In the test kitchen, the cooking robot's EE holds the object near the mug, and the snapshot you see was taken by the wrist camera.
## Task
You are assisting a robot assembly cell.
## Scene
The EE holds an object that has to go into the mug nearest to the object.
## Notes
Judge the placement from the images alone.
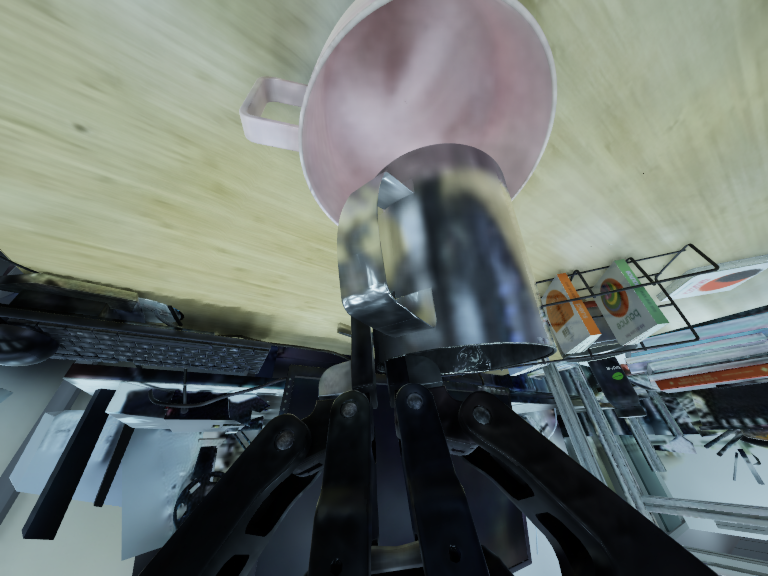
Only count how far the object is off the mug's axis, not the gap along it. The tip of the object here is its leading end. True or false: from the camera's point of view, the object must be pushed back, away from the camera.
False
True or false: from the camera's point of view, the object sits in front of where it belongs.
False
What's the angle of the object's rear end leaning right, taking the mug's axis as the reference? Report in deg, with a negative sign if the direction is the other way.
-2.2
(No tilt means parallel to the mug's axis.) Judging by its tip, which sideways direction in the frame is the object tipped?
Right
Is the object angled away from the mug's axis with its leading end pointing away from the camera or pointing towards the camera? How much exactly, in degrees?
6.2 degrees towards
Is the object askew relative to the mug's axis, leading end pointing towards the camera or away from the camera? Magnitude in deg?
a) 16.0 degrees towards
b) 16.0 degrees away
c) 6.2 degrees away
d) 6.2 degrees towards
d
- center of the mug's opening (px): (421, 169)
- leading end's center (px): (430, 207)
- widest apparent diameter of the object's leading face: 144 px
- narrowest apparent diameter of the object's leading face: 101 px
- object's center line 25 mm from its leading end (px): (436, 244)
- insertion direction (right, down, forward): [-0.05, -0.84, 0.55]
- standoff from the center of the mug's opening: 11.7 mm
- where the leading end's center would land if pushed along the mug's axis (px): (427, 194)
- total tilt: 6.6 degrees
